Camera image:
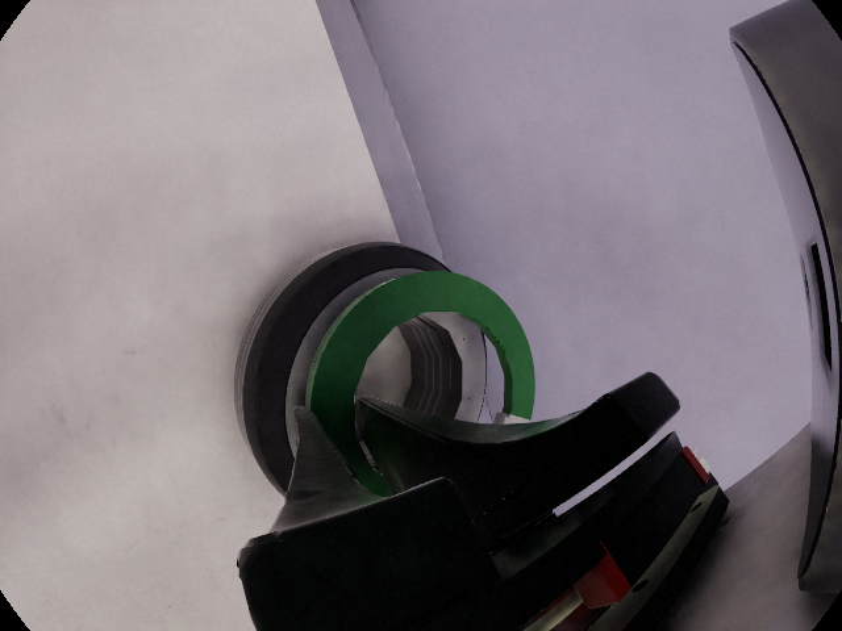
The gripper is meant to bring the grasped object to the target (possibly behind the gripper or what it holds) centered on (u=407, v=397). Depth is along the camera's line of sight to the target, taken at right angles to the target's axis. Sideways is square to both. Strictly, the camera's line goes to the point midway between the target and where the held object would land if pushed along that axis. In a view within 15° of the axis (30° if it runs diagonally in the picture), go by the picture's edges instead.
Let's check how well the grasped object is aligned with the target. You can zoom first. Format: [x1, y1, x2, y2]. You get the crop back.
[180, 111, 700, 631]
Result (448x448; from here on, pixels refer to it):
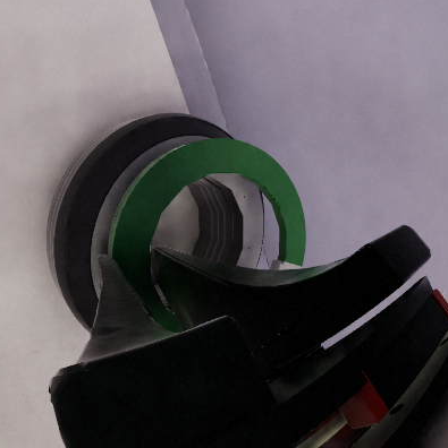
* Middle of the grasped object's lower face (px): (216, 249)
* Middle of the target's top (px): (196, 247)
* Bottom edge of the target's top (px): (159, 348)
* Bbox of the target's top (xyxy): [86, 132, 265, 347]
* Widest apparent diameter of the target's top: 221 px
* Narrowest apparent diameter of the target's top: 171 px
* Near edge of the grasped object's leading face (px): (115, 211)
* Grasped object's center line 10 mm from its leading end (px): (226, 252)
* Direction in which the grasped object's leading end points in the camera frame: [-0.49, 0.03, 0.87]
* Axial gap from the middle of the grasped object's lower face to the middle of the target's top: 18.0 mm
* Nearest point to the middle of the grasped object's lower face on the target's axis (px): (216, 254)
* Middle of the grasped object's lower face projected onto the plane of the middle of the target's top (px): (196, 242)

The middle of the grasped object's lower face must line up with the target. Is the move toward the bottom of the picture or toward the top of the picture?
Down

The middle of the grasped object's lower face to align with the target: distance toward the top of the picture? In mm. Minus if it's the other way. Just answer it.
-2.7

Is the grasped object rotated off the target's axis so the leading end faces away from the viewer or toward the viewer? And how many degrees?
14° away

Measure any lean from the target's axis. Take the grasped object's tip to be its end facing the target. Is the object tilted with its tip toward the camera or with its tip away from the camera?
It's tilted 14° with its tip away from the camera.
